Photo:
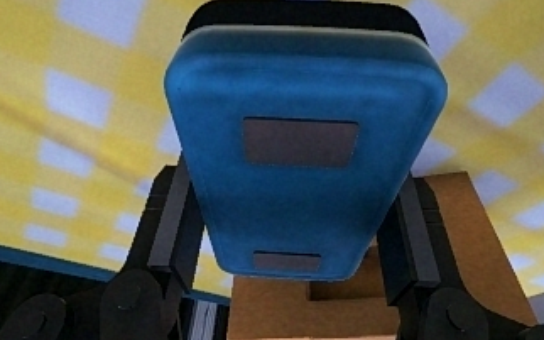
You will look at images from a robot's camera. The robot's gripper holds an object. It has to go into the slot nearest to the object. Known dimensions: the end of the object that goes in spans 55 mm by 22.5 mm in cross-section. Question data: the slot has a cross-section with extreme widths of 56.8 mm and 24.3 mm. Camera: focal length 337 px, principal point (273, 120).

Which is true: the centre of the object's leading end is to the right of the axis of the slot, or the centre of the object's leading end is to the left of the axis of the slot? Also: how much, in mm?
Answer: Left, 31.2 mm

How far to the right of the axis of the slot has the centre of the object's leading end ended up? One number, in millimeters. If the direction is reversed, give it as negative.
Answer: -31.2

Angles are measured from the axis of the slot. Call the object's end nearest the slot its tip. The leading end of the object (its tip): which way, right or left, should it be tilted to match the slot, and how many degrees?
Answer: Right, 13°

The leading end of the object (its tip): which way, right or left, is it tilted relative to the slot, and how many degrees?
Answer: Left, 13°

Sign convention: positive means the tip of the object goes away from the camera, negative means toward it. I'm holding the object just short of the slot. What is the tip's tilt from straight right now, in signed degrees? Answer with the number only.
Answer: 6
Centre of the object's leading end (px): (285, 253)
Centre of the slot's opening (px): (362, 271)
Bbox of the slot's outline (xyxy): [304, 242, 432, 301]
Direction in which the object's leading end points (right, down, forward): [-0.01, 0.68, 0.73]
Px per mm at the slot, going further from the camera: 2.2
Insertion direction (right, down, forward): [0.24, 0.70, 0.67]
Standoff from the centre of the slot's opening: 29.0 mm
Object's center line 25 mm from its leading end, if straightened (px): (271, 225)
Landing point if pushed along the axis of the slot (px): (298, 278)
